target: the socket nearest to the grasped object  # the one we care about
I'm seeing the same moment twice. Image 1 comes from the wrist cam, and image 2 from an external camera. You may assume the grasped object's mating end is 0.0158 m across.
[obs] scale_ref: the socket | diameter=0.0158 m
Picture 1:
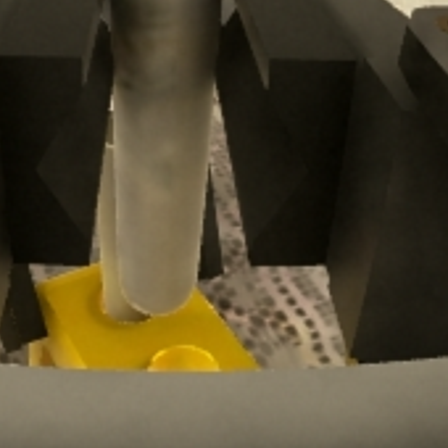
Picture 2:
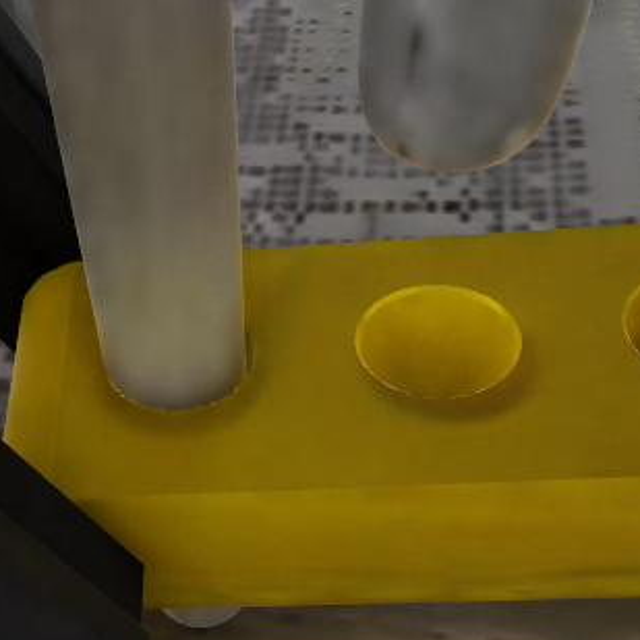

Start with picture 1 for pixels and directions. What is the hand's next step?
Swing the grasped object's top 3° to the far side, pivoting on its leading end. Shift the grasped object 7 mm right. Then push it straight in.
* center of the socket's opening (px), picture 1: [183, 372]
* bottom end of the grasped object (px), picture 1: [157, 295]
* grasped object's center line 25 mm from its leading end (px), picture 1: [160, 209]
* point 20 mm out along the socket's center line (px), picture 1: [187, 319]
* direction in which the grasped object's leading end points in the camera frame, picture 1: [-0.01, 0.85, 0.53]
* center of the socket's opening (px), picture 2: [437, 339]
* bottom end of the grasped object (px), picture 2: [447, 133]
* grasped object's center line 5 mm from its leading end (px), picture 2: [459, 74]
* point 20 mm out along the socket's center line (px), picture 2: [465, 170]
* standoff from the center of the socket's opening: 28 mm
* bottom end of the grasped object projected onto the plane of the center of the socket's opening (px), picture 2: [411, 380]
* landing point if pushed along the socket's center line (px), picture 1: [155, 372]
